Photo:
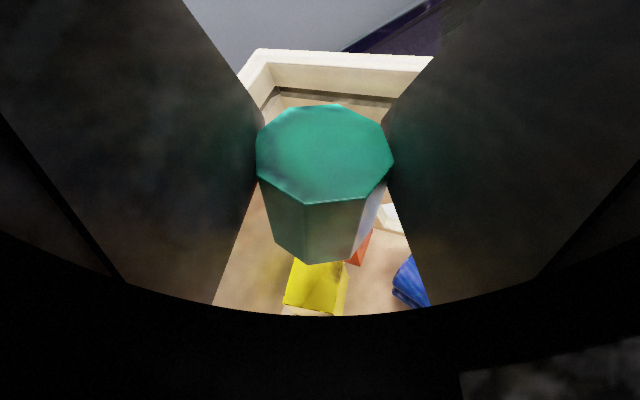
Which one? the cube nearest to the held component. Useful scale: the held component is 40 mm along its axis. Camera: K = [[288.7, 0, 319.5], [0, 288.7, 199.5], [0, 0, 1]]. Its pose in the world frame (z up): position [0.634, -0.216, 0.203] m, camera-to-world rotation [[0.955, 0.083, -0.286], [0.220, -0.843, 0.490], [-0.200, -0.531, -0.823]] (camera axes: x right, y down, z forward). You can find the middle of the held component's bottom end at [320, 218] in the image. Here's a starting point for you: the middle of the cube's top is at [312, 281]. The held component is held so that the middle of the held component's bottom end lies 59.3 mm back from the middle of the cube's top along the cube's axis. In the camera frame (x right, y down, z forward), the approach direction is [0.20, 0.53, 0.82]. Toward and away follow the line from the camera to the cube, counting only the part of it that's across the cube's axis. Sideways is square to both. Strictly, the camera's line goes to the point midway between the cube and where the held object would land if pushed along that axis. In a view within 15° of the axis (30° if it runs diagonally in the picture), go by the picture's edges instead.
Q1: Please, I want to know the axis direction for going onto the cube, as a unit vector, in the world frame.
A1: [0.00, 0.00, -1.00]
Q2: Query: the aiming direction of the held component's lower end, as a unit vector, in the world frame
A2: [-0.21, -0.07, -0.98]
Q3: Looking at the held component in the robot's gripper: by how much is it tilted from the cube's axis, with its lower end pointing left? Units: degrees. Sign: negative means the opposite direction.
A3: 11
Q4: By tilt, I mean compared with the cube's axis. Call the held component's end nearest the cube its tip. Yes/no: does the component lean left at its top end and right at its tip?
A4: no
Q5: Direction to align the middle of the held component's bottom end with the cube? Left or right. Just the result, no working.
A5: left
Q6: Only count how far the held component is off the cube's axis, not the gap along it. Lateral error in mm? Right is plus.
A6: 17.5 mm
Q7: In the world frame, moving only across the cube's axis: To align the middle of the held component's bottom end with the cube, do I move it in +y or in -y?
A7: -y
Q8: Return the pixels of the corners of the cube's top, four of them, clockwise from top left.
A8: [295, 253], [343, 260], [333, 314], [281, 304]
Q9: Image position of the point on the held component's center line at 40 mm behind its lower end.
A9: [323, 146]
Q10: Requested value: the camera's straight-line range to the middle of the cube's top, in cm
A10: 16.8 cm
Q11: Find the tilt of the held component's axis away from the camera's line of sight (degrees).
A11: 30 degrees
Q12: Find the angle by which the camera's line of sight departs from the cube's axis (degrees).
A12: 21 degrees
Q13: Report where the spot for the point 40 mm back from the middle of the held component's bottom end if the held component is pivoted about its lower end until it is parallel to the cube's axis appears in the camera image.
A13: [292, 150]
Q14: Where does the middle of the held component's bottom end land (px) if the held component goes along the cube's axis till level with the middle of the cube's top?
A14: [341, 269]
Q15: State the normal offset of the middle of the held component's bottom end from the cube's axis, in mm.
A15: 17.6 mm
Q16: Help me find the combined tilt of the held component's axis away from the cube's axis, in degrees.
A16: 13 degrees
